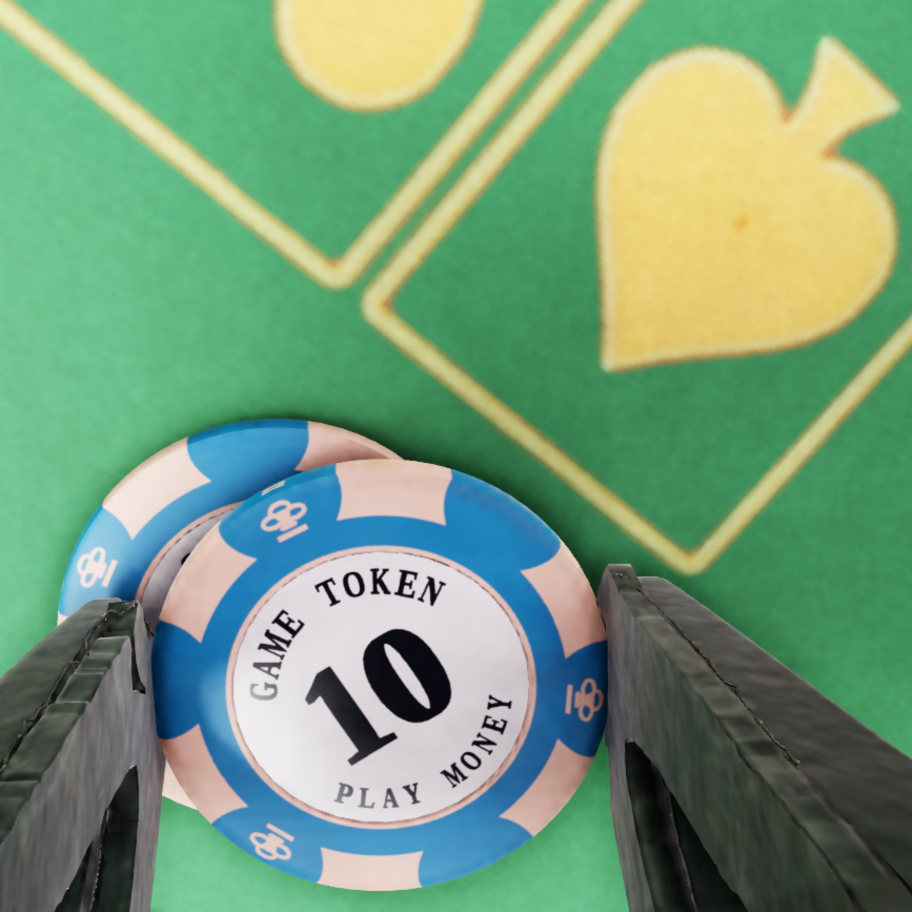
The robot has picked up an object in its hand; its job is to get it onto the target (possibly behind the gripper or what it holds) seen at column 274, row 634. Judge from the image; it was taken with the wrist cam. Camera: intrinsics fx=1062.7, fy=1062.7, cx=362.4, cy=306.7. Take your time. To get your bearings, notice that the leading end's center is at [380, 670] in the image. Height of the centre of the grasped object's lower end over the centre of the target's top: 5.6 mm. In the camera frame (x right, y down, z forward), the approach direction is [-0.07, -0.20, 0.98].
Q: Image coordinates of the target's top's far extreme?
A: [291, 824]

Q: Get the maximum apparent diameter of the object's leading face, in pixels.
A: 451 px

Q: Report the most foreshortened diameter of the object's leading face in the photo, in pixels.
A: 411 px

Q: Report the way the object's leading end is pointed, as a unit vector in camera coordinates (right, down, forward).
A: [-0.01, -0.19, 0.98]

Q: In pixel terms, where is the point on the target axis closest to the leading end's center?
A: [274, 666]

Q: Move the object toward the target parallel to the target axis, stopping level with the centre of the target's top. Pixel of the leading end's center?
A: [374, 639]

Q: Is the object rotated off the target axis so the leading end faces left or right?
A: right

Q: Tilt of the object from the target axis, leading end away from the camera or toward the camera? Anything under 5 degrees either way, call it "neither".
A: neither

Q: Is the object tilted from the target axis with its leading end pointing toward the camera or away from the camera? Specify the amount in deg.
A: away, 0.5 degrees

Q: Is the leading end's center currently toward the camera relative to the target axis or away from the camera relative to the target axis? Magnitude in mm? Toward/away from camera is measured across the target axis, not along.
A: away, 1 mm

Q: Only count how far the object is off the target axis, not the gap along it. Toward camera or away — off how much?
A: 1 mm away from the camera.

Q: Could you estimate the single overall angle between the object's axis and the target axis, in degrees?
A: 3.8 degrees
